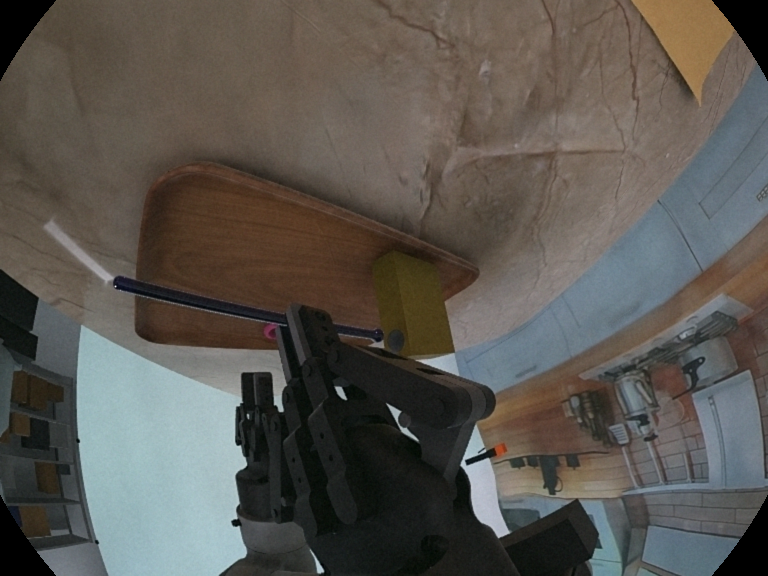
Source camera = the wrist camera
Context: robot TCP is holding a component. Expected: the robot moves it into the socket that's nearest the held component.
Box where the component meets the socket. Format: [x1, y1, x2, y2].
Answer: [340, 280, 440, 380]
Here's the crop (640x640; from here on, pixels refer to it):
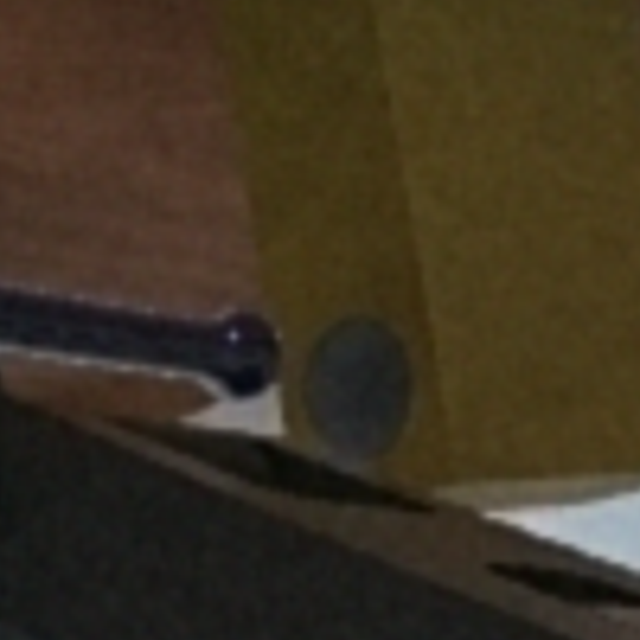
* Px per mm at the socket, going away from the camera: 6.9
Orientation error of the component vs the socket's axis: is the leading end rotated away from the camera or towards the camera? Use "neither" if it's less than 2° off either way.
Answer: neither
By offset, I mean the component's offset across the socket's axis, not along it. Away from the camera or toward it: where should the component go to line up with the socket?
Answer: Toward it
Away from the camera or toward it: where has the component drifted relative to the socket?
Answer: Away from it
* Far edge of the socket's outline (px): [307, 388]
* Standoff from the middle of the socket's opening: 11.0 mm
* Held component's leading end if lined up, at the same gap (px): [287, 388]
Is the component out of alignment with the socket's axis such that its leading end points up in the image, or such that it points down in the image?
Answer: Down
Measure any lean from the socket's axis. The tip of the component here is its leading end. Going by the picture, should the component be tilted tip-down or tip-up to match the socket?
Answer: tip-up
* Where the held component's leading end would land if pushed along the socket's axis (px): [334, 361]
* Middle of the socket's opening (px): [356, 389]
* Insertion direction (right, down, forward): [0.69, 0.14, 0.71]
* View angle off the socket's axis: 41°
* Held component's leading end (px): [265, 358]
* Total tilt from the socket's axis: 5°
